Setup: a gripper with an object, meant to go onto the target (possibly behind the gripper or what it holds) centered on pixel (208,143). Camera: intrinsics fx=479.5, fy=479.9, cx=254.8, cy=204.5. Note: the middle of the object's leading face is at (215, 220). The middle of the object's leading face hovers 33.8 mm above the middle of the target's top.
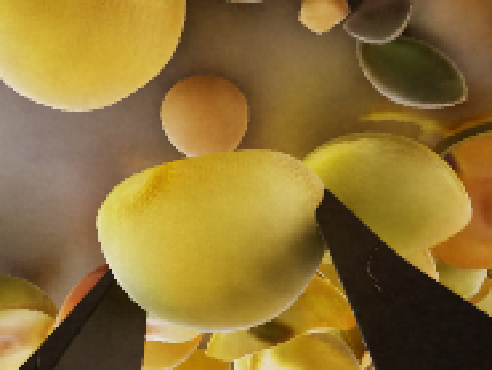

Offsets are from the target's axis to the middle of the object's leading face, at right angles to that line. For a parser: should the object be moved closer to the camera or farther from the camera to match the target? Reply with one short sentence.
It should be moved farther from the camera.
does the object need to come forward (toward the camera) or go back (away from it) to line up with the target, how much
back, 3 mm
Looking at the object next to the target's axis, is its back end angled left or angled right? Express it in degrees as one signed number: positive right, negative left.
0.7
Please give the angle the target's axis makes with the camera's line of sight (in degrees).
45.5
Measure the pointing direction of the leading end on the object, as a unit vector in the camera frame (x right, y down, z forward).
[-0.14, -0.79, 0.60]
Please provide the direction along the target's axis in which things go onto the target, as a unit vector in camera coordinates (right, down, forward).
[-0.13, -0.79, 0.60]
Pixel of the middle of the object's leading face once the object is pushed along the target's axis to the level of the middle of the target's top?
(207, 136)
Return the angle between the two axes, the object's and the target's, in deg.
0.7
